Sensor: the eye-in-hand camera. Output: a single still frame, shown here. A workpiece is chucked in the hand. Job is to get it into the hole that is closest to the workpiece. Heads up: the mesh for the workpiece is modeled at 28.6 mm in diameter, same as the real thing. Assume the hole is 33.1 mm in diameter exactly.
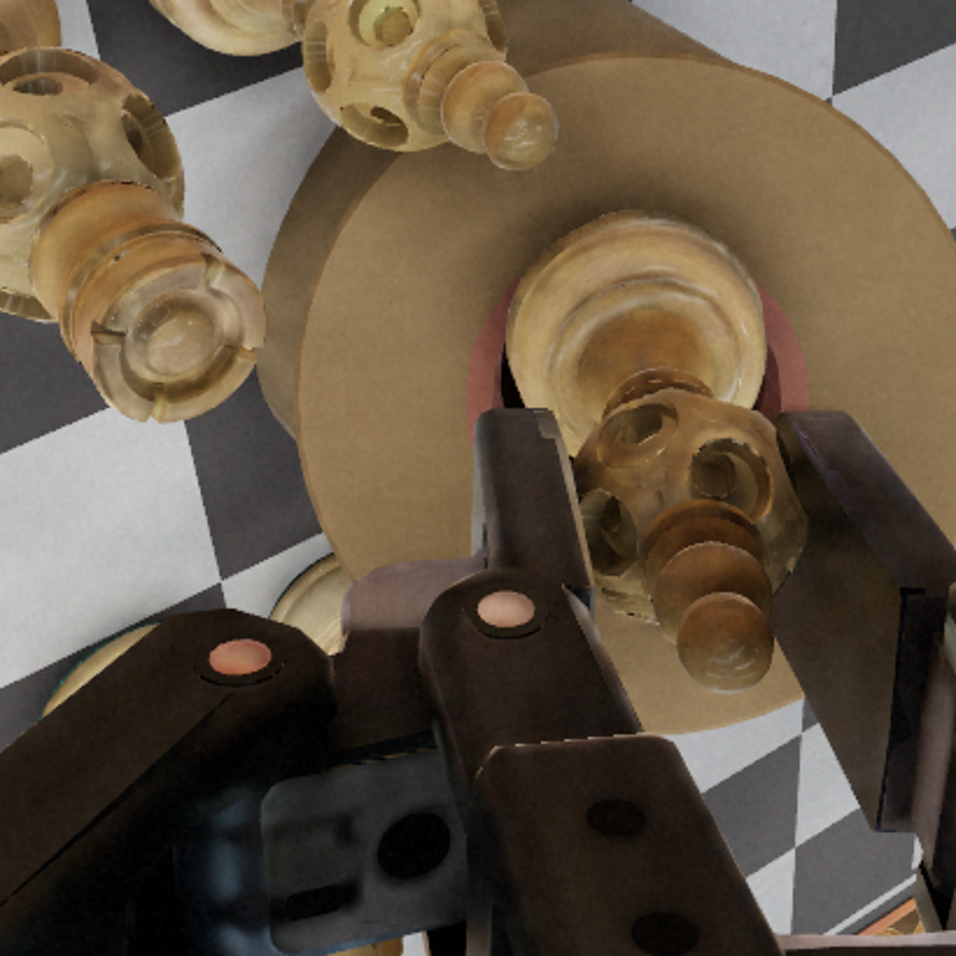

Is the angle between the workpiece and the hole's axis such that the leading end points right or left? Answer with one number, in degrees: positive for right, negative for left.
-5
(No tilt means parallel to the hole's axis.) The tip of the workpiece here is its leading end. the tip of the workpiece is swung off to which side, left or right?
left
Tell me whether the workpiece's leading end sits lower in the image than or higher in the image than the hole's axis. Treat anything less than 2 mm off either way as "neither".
higher
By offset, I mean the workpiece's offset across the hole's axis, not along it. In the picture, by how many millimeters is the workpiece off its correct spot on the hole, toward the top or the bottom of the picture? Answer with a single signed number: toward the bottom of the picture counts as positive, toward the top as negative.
-9 mm
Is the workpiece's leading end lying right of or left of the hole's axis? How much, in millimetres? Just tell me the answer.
left, 1 mm
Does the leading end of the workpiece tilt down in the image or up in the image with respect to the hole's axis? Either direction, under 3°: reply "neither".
up
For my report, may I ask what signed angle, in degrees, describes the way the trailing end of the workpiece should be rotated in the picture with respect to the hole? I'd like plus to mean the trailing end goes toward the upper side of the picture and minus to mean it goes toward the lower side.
+14°
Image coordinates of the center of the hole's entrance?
(636, 401)
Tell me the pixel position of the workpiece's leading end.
(634, 330)
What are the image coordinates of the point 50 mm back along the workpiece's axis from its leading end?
(701, 545)
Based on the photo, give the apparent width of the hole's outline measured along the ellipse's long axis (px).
289 px
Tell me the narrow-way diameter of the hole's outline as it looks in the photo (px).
283 px
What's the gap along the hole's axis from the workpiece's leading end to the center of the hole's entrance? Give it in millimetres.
Unclear when looking along the axis: about 0 to 15 mm. A side view would help.
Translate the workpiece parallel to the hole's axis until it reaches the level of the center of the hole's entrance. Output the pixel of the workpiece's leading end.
(633, 324)
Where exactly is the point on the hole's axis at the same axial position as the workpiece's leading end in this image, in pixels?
(637, 409)
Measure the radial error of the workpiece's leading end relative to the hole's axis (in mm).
9 mm
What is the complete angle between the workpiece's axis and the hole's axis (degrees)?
15°
